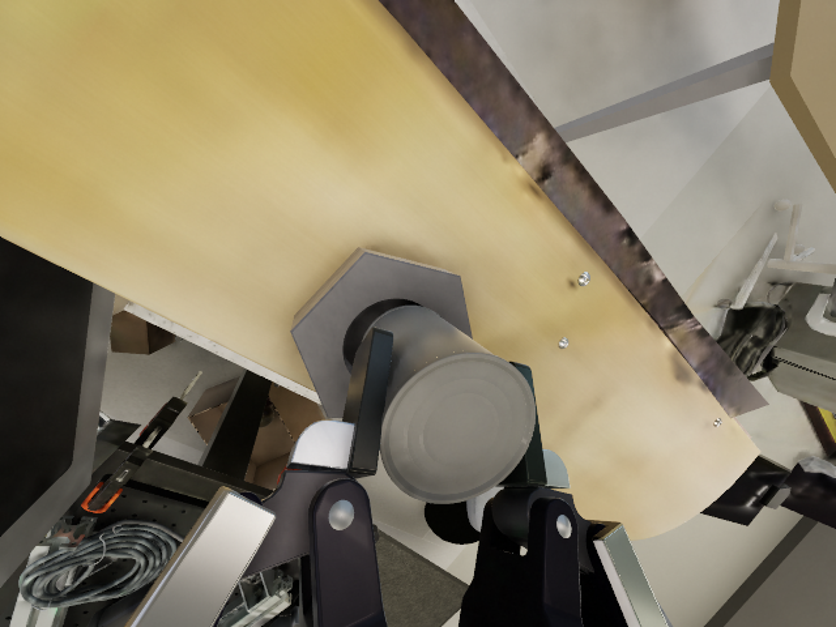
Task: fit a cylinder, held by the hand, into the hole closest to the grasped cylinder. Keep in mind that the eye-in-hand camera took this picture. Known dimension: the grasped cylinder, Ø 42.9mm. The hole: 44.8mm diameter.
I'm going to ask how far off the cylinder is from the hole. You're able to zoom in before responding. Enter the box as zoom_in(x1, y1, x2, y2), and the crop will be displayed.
zoom_in(240, 240, 530, 530)
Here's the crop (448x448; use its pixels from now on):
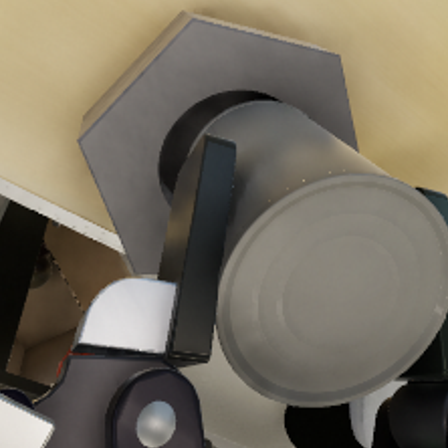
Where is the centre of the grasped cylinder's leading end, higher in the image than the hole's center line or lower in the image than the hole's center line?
Lower
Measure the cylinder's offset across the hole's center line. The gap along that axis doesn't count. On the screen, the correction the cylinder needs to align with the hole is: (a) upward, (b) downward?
(a) upward
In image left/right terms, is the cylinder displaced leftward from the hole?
No
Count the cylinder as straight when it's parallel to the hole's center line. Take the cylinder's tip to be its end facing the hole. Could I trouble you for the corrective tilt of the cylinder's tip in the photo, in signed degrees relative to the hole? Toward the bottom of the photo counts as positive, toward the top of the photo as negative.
-4°
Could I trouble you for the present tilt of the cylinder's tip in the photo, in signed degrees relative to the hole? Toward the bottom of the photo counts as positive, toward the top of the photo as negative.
+4°
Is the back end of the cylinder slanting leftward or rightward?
It slants leftward.
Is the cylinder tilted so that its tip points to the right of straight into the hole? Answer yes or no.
yes
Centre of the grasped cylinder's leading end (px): [259, 173]
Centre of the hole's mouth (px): [237, 165]
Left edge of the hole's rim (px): [158, 174]
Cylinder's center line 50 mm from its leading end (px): [319, 261]
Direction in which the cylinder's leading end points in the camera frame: [-0.25, -0.21, 0.94]
